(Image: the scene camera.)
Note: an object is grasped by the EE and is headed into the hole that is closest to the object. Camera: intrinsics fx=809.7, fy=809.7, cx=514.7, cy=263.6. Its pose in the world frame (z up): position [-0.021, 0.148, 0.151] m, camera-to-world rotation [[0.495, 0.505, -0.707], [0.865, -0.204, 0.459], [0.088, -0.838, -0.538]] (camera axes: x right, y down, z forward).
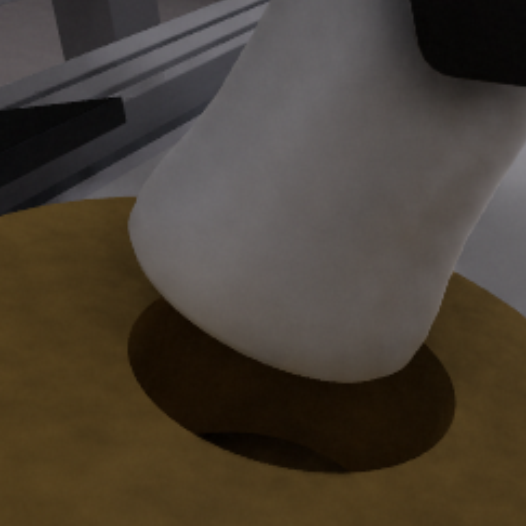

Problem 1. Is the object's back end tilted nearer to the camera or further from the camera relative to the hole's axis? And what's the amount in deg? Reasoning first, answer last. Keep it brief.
If it were straight, the object would be seen about 62° from end-on
It's seen about 63° from end-on
Its back end leans 63 - 62 = 1° further from the camera, so its leading end points nearer to the camera
So: 1 deg further

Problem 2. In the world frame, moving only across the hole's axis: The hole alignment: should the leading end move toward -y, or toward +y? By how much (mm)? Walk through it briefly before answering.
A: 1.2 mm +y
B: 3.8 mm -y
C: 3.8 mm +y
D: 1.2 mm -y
Move to the right ≈ 4.4 mm, along [0.43, 0.86, -0.28]
Move further from the camera ≈ -6.2 mm, along [-0.90, 0.41, -0.13]
y: 4.4 × 0.86 + -6.2 × 0.41 = 1.2 mm
So: A

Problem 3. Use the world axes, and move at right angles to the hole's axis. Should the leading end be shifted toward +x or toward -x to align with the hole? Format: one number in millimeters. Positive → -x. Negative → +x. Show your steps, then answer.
Move to the right ≈ 4.4 mm, along [0.43, 0.86, -0.28]
Move further from the camera ≈ -6.2 mm, along [-0.90, 0.41, -0.13]
x: 4.4 × 0.43 + -6.2 × -0.9 = 7.5 mm
So: -7.5

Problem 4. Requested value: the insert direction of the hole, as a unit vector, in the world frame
[0.00, -0.31, -0.95]

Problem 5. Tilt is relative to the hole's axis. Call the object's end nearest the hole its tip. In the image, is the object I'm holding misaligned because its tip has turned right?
No

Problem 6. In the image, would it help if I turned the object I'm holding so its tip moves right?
Yes

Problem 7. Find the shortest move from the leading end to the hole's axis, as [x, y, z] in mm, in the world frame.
[7.5, 1.2, -0.4]

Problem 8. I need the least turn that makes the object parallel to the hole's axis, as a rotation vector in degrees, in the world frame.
[12, -4, 1]

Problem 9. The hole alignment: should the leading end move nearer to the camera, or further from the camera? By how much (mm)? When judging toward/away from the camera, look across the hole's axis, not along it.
6.2 mm nearer

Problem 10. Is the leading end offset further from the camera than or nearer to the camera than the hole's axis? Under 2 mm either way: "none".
Further

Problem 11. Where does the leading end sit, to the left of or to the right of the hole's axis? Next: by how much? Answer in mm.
4.4 mm left

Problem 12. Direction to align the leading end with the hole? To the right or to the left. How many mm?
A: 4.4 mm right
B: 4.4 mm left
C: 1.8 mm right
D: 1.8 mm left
A
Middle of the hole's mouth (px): (303, 361)
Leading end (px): (277, 287)
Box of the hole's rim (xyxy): [127, 278, 454, 473]
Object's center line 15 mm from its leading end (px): (349, 164)
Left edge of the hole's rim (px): (136, 319)
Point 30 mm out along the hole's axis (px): (395, 66)
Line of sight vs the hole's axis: 57 deg
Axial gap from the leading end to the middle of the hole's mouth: 3.7 mm
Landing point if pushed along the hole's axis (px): (268, 318)
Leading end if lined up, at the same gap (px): (313, 329)
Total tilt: 13 deg
